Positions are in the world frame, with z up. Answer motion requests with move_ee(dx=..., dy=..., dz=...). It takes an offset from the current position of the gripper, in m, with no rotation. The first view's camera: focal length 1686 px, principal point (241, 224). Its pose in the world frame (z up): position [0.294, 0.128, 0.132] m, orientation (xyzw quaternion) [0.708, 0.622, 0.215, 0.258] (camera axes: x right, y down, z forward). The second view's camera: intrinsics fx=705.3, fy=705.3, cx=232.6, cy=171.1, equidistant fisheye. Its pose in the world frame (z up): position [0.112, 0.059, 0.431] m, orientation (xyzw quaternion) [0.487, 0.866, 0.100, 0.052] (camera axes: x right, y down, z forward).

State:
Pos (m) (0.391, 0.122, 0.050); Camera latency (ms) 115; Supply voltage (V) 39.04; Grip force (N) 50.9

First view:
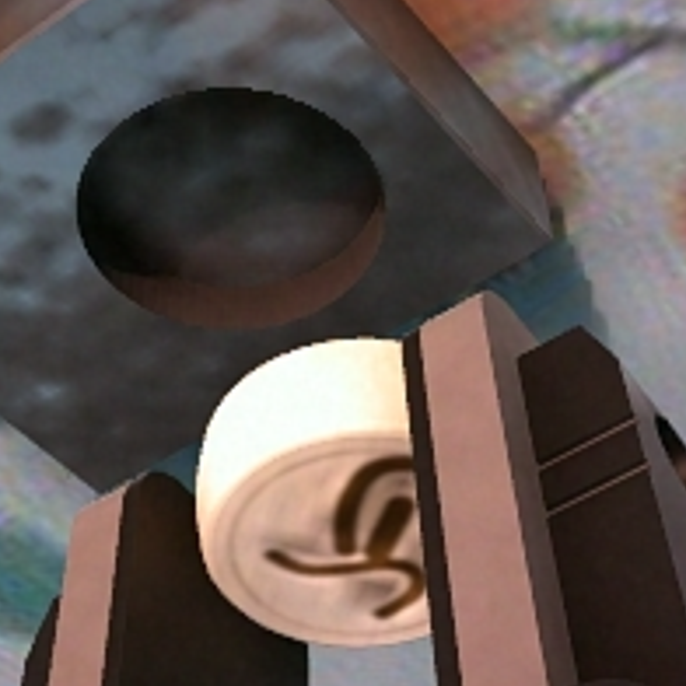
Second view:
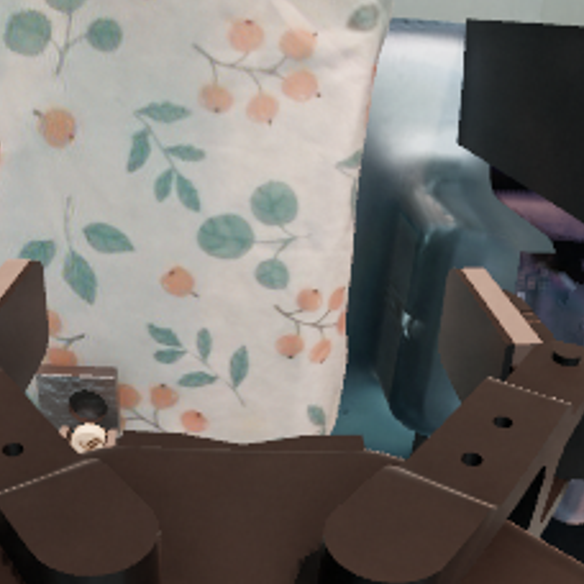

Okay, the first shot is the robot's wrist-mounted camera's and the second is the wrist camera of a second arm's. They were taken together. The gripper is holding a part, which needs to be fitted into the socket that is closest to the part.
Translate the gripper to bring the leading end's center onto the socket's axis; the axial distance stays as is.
move_ee(dx=-0.005, dy=-0.010, dz=0.000)
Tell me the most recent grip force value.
50.9 N
